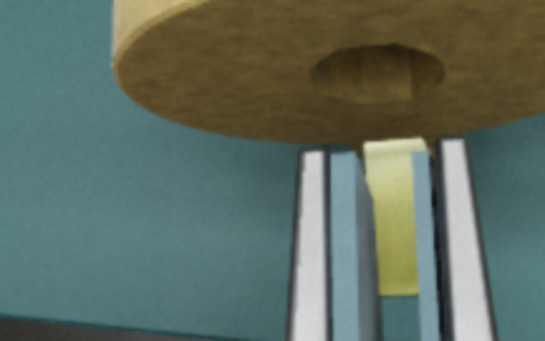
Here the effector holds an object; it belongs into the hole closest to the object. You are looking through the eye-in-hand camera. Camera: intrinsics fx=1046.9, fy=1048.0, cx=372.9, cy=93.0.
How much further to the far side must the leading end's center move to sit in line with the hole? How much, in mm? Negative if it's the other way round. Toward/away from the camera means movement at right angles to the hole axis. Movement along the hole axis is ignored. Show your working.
Leading end at [402, 152], hole at [378, 76]
Gap along the axis ≈ 12.1 mm
Pushed straight in, it lands at [396, 74]
Its miss has a component of 0.9 px to the near side
Scale that way ≈ 2.18 px/mm
Offset = 0.9 / 2.18 = 0.4 mm
Final answer: 0.4
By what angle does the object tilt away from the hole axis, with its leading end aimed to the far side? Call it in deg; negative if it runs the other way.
-6
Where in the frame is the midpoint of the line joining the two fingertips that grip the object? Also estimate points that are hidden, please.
[392, 179]
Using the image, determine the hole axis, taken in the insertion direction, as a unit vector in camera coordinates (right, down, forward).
[-0.06, -0.95, 0.31]
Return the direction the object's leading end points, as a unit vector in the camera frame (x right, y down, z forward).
[-0.07, -0.98, 0.21]
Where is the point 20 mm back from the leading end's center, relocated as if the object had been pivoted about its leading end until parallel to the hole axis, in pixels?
[412, 292]
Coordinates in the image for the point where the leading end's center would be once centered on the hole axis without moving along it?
[383, 154]
